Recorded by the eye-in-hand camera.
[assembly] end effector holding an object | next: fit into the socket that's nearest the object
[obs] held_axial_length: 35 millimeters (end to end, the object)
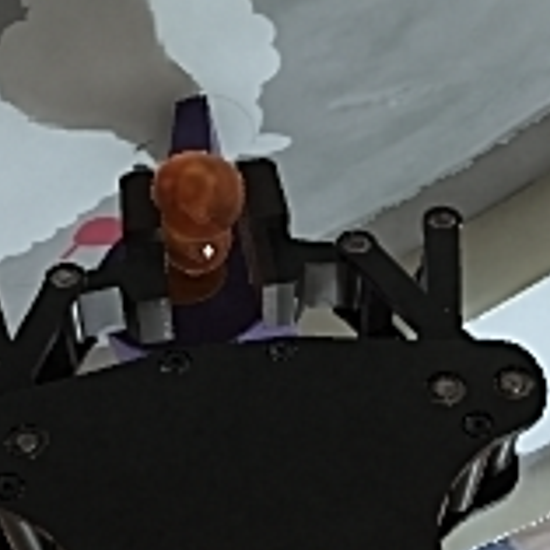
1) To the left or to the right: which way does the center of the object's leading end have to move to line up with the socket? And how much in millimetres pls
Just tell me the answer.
2.1 mm left

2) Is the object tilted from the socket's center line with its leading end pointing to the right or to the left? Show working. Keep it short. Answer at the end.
Leading end at [194, 268]
30 mm back along its center line: [197, 185]
If it were straight, that would be at [164, 176]
The difference has a component of 28.1 px to the right
At about 5.19 px/mm, that's 28.1 / 5.19 = 5.4 mm
Its tail end leans asin(5.4 / 30) = 10° that way, so its leading end points to the left
=> Left

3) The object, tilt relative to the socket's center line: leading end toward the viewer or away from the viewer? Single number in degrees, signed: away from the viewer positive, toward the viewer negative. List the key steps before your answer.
Leading end at [194, 268]
30 mm back along its center line: [197, 185]
If it were straight, that would be at [164, 176]
The difference has a component of 15.3 px toward the viewer
At about 3.55 px/mm, that's 15.3 / 3.55 = 4.3 mm
Its tail end leans asin(4.3 / 30) = 8° that way, so its leading end points away from the viewer
=> 8

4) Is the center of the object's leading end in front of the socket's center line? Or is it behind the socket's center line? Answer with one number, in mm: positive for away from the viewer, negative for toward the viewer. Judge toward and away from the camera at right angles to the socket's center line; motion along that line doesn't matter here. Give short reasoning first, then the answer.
Leading end at [194, 268], socket at [186, 275]
Gap along the axis ≈ 4.2 mm
Pushed straight in, it lands at [198, 280]
Its miss has a component of 7.6 px toward the viewer
Scale that way ≈ 3.39 px/mm
Offset = 7.6 / 3.39 = 2.2 mm
=> -2.2
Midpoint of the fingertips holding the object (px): [199, 201]
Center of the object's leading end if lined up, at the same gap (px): [183, 264]
